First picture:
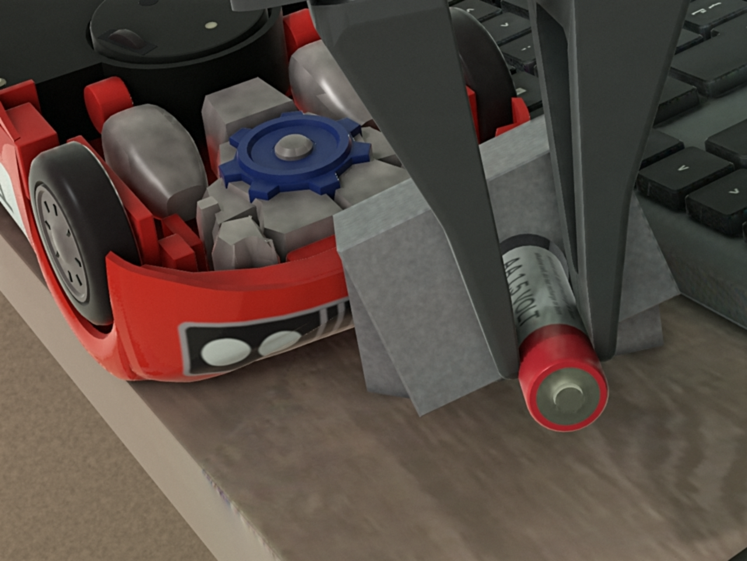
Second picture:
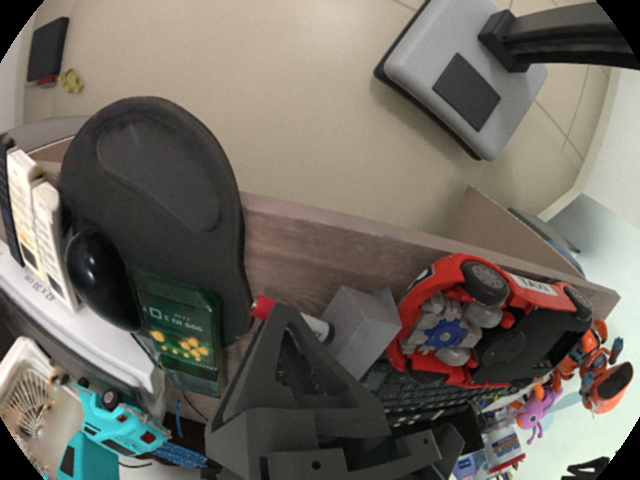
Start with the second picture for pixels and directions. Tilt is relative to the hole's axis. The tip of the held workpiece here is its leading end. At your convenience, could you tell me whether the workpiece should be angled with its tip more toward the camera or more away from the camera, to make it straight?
Away
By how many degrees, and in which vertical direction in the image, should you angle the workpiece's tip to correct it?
8° up
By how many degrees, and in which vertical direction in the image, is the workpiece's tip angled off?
8° down
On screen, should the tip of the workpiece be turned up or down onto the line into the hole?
up
